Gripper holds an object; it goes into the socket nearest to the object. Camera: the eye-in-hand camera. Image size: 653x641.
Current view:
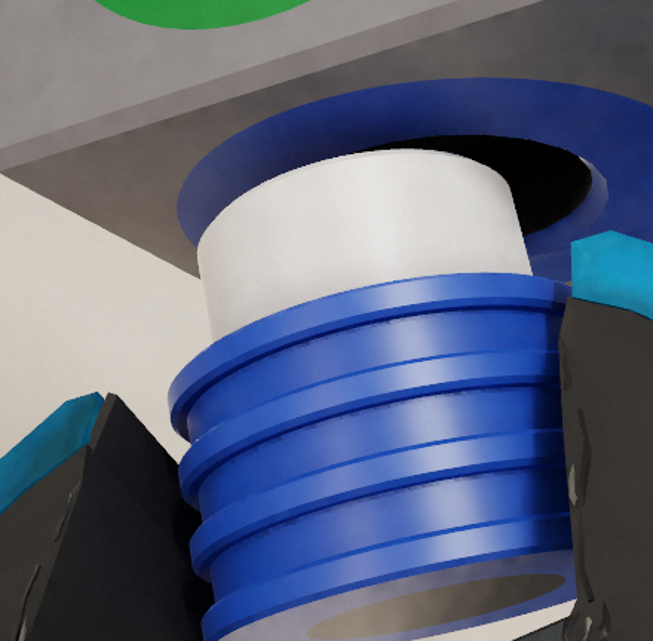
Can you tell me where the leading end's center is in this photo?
(354, 224)

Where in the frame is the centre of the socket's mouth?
(442, 211)

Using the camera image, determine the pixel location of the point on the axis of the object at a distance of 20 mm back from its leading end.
(393, 411)

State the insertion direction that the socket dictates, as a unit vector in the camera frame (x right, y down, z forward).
[-0.05, -0.94, 0.33]

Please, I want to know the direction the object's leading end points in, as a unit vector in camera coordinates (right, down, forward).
[-0.20, -0.92, 0.35]

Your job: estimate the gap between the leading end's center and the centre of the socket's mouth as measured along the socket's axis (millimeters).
5.9

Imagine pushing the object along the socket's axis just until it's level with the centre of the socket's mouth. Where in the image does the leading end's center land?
(351, 171)

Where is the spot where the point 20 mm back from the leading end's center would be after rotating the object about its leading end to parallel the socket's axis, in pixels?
(363, 415)

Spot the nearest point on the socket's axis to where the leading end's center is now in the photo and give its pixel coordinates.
(445, 260)

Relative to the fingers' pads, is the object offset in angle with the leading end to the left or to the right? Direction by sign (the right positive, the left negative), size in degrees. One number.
-1

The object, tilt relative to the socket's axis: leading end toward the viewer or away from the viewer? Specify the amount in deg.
1 deg away

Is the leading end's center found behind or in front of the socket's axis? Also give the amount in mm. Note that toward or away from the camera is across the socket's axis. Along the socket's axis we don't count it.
11.4 mm in front

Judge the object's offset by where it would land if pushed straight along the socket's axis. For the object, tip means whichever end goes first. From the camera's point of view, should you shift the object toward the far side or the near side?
The far side

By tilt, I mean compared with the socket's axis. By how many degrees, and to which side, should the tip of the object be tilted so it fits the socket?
8° to the right
